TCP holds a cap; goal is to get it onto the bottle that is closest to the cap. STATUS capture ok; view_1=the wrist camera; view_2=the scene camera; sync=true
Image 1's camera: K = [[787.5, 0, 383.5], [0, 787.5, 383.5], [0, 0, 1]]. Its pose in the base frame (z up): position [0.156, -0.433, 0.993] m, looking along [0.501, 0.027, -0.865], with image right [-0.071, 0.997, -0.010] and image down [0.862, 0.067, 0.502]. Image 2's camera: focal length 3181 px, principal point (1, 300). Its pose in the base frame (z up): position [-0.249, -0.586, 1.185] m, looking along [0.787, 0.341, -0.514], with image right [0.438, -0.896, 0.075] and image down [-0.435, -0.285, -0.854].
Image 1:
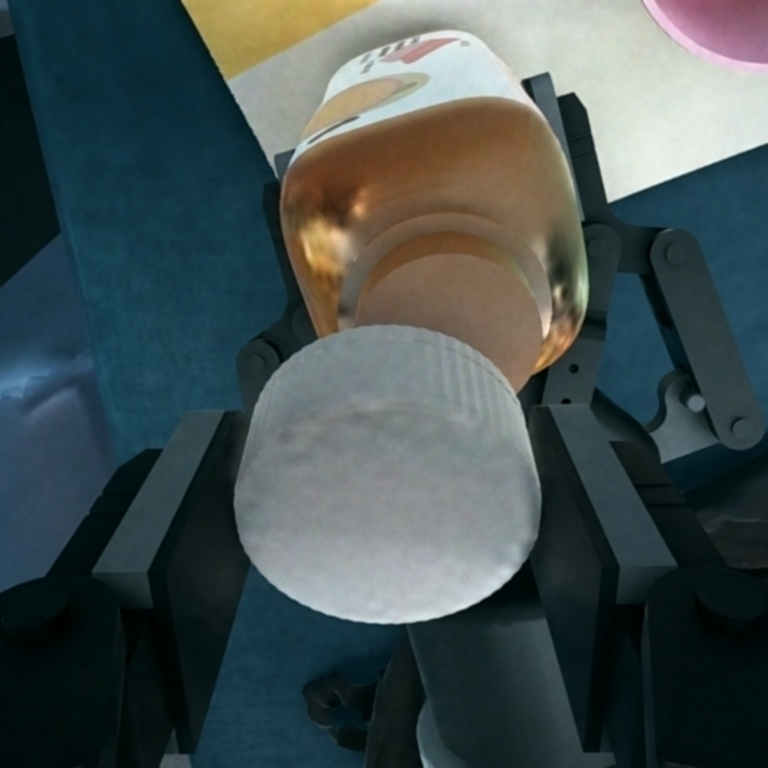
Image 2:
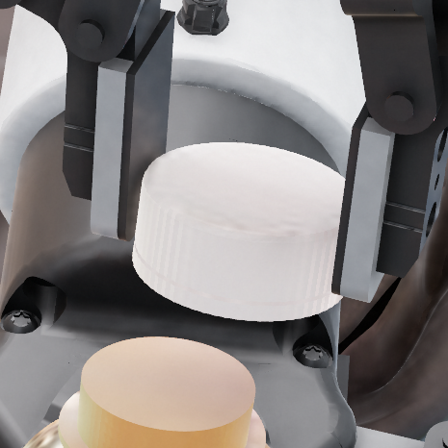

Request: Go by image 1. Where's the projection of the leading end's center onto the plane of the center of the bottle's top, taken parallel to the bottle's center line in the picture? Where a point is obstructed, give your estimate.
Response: (388, 358)
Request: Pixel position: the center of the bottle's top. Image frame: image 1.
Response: (446, 343)
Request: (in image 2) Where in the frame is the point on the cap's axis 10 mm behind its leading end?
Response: (247, 221)
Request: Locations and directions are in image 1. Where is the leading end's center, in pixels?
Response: (388, 442)
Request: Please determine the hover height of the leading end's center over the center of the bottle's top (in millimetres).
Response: 25.1 mm
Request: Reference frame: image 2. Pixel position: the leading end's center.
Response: (239, 271)
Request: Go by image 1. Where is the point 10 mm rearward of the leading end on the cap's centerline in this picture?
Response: (387, 489)
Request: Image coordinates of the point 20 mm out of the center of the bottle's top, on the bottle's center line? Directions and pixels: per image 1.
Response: (454, 406)
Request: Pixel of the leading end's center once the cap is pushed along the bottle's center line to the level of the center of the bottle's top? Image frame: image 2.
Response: (224, 388)
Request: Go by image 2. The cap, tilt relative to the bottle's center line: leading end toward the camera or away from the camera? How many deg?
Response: toward, 4°
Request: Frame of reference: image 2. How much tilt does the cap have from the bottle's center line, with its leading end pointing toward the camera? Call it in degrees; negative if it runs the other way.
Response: 4
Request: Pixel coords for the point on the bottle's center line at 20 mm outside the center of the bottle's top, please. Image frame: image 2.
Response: (180, 289)
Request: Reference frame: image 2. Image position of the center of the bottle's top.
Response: (169, 382)
